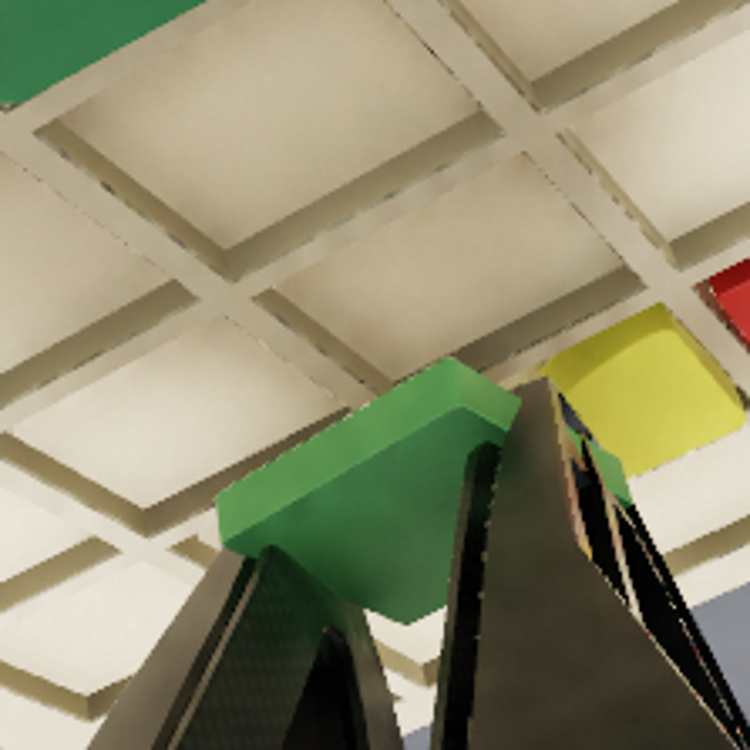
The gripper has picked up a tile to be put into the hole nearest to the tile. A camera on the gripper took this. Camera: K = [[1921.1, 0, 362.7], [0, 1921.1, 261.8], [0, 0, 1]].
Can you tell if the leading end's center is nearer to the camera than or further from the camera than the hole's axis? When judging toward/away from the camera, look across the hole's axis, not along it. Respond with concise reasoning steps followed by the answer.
Leading end at (420, 476), hole at (457, 293)
Gap along the axis ≈ 15.7 mm
Pushed straight in, it lands at (379, 324)
Its miss has a component of 8.9 px further from the camera
Scale that way ≈ 6.25 px/mm
Offset = 8.9 / 6.25 = 1.4 mm
=> further
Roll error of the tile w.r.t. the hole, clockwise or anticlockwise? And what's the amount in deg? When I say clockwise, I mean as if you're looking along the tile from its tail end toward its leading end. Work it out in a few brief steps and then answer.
Across its leading end, its midline runs from (307, 540) to (541, 407)
Matched to the hole, that would run from (294, 533) to (552, 416)
So it's rolled about 9° anticlockwise
=> anticlockwise, 9°
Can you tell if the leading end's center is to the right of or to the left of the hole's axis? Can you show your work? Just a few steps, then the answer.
Leading end at (420, 476), hole at (457, 293)
Gap along the axis ≈ 15.7 mm
Pushed straight in, it lands at (379, 324)
Its miss has a component of 83.7 px to the left
Scale that way ≈ 11.33 px/mm
Offset = 83.7 / 11.33 = 7.4 mm
=> left
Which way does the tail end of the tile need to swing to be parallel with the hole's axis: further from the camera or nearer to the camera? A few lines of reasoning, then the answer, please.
Leading end at (420, 476)
10 mm back along its center line: (443, 580)
If it were straight, that would be at (449, 581)
The difference has a component of 2.1 px nearer to the camera
At about 5.42 px/mm, that's 2.1 / 5.42 = 0.4 mm
Its tail end leans asin(0.4 / 10) = 2° that way, so its leading end points further from the camera
=> further
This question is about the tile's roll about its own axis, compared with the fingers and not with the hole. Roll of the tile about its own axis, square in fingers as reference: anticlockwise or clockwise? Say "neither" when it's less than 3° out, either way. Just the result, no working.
anticlockwise
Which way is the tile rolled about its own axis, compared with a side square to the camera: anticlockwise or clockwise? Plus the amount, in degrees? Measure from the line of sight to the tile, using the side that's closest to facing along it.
anticlockwise, 32°
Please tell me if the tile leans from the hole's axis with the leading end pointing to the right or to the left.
right
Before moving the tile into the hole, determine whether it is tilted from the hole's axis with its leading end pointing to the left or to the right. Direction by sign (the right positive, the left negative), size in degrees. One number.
3
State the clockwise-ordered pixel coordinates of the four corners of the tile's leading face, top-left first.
(209, 494), (448, 351), (624, 458), (397, 581)
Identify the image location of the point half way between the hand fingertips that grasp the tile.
(443, 513)
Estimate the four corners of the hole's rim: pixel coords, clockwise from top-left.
(251, 298), (523, 152), (648, 288), (401, 412)
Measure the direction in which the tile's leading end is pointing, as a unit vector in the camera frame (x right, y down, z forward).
[-0.16, -0.78, 0.61]
